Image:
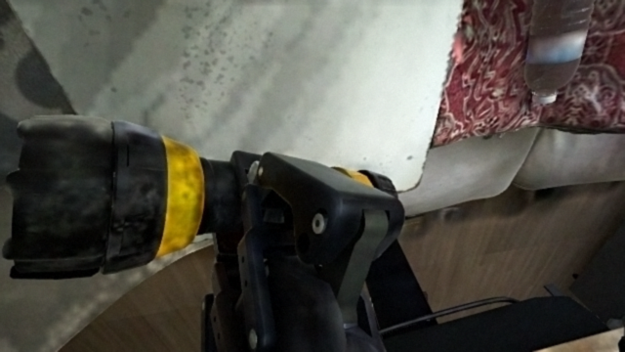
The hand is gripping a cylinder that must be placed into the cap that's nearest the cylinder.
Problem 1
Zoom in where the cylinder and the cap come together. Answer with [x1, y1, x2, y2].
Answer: [140, 70, 400, 330]
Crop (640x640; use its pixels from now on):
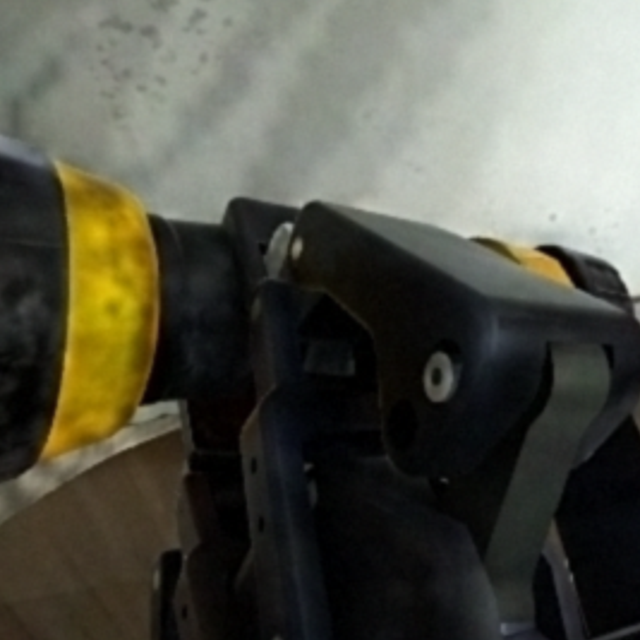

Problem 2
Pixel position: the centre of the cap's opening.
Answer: (538, 315)

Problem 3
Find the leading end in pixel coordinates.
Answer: (525, 313)

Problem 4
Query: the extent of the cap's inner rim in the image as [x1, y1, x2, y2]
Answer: [500, 251, 584, 381]

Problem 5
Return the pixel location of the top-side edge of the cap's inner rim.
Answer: (545, 250)

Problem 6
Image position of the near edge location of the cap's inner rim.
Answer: (584, 321)

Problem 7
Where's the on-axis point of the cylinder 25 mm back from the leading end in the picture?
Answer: (475, 313)

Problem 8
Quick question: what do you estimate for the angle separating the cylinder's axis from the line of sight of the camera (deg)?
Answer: 40

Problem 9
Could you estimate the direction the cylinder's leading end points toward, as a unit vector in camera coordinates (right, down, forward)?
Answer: [0.75, 0.06, 0.65]

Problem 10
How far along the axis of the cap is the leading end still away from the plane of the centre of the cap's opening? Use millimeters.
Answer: 8 mm

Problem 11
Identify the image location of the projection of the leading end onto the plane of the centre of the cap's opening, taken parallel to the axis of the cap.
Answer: (543, 316)

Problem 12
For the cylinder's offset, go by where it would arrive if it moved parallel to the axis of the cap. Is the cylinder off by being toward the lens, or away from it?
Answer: Toward the lens, 2 mm.

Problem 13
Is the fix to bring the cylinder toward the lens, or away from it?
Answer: Away from the lens, 2 mm.

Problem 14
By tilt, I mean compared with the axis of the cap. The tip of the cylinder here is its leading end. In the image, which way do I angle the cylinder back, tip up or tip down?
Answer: Tip down

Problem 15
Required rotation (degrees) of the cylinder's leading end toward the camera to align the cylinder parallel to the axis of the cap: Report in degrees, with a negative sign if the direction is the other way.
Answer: 12

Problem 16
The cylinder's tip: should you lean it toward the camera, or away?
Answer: toward

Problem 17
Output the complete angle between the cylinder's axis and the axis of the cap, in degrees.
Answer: 13
